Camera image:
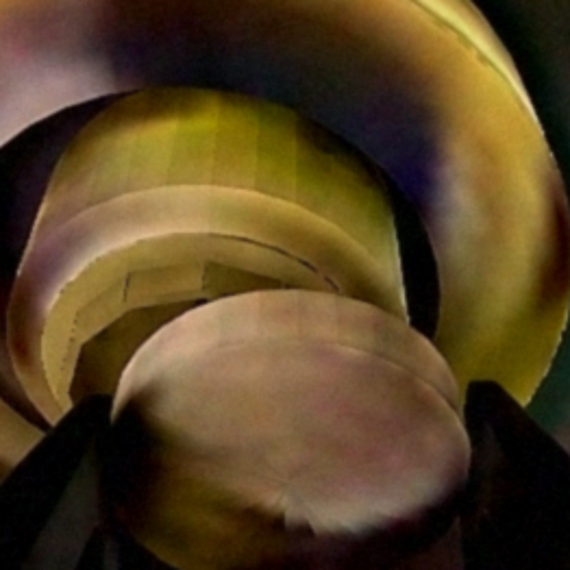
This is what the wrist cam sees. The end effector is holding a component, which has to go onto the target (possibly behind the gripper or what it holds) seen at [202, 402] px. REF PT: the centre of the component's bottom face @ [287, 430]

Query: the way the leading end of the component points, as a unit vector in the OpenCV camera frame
[-0.02, -0.47, 0.88]

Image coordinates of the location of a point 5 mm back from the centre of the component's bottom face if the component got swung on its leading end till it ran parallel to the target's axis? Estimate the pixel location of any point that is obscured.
[287, 463]

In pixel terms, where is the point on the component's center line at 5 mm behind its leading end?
[287, 461]

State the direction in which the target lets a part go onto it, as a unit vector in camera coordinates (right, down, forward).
[-0.02, -0.52, 0.85]

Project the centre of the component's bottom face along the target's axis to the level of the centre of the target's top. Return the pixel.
[287, 406]

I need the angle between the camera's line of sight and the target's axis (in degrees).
45°

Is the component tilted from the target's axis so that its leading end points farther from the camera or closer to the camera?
Farther
